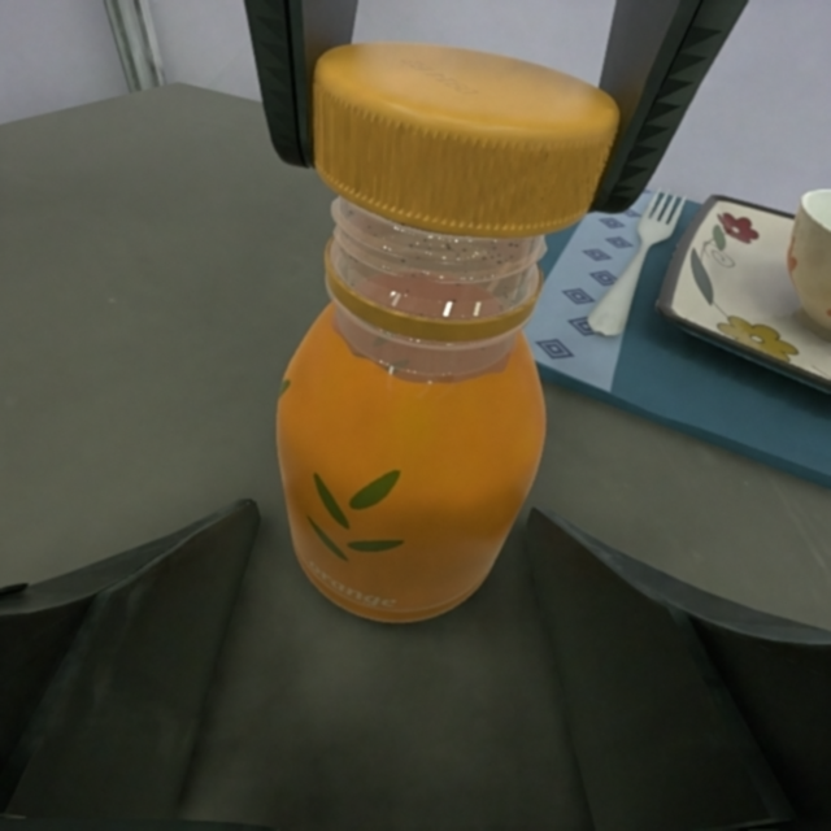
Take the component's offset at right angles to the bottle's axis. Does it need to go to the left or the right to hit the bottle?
left
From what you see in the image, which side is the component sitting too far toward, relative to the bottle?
The right
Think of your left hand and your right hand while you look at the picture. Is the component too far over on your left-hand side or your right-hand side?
It's too far over on the right-hand side.
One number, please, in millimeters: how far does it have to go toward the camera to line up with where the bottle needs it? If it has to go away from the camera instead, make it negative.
-5.1 mm
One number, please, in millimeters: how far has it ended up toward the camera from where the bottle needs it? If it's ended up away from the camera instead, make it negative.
+5.1 mm
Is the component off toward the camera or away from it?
toward
